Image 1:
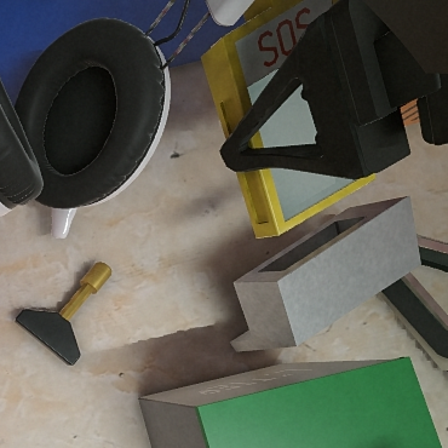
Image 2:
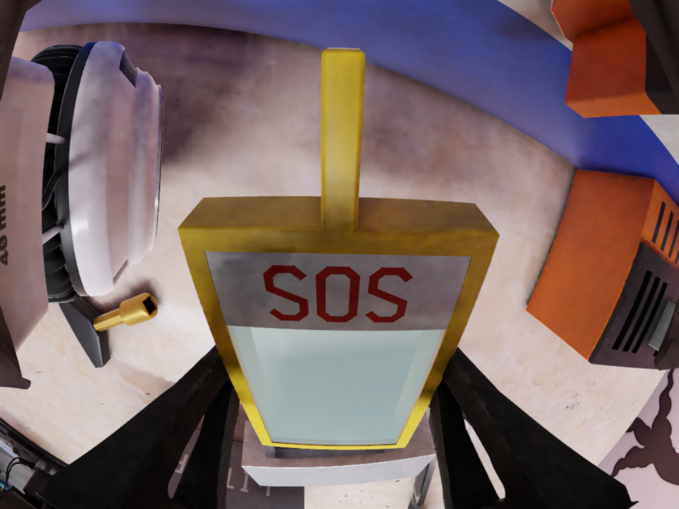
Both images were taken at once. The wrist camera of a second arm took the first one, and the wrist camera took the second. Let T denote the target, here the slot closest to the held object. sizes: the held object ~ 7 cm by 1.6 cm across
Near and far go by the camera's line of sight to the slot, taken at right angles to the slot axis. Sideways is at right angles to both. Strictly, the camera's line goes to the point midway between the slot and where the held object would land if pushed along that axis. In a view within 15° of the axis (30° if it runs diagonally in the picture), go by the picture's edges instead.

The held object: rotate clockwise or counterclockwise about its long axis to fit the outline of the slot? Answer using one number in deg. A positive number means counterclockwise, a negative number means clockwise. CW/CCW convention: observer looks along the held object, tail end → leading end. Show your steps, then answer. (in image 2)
Across its leading end, its midline runs from (263, 431) to (404, 433)
Matched to the slot, that would run from (263, 436) to (403, 429)
So it's rolled about 4° clockwise
Final answer: 4

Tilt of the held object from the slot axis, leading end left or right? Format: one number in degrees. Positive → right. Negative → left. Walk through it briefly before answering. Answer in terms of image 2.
Leading end at (334, 435)
50 mm back along its center line: (335, 385)
If it were straight, that would be at (333, 386)
The difference has a component of 1.8 px right
At about 2.77 px/mm, that's 1.8 / 2.77 = 0.6 mm
Its tail end leans asin(0.6 / 50) = 1° that way, so its leading end points left
Final answer: -1

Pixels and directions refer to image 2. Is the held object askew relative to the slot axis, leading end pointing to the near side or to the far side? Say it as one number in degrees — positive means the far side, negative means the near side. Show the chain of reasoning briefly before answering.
If it were straight, the held object would be seen about 21° from end-on
It's seen about 22° from end-on
Its tail end leans 22 - 21 = 1° to the far side, so its leading end points to the near side
Final answer: -1

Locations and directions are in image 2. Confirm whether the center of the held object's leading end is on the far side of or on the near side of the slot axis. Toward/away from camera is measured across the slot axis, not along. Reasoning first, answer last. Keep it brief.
Image 2: leading end at (334, 435), slot at (329, 443)
Image 1: leading end at (313, 210), slot at (310, 244)
Let g be the gap along the axis, d the offset away from image 2's camera, and s the offset to the right in image 2
s ≈ 2.7 mm
In image 2 it looks 3.9 mm out along the axis: 0.34 g + 0.94 d - 0.02 s = 3.9
In image 1 it looks 21.7 mm out along the axis: 0.94 g + 0.21 d + 0.27 s = 21.7
Solving: g = 23.2 mm, d = -4.2 mm
Final answer: Near side

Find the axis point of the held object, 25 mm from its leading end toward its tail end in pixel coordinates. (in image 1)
(304, 174)

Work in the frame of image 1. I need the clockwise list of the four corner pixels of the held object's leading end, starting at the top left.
(254, 239), (345, 186), (377, 178), (279, 236)

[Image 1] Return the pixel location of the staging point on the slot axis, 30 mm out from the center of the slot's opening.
(300, 204)

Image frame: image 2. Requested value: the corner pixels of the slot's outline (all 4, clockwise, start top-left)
(266, 430), (389, 424), (394, 451), (265, 457)

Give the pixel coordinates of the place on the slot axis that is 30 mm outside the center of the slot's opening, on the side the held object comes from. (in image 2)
(328, 423)

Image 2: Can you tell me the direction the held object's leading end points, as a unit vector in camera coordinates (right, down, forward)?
[-0.02, 0.82, 0.57]

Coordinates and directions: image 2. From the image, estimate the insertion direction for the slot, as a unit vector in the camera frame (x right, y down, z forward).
[-0.01, 0.82, 0.58]

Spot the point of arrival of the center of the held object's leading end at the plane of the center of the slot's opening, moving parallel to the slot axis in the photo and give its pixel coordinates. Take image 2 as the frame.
(334, 449)

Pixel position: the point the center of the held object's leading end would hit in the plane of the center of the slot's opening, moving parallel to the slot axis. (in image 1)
(321, 242)

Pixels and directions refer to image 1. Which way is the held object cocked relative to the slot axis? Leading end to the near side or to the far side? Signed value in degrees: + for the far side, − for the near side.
-1

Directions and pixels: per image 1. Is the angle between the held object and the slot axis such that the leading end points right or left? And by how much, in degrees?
0°

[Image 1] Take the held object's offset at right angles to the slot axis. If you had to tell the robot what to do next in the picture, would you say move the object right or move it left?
I'd say move it left.
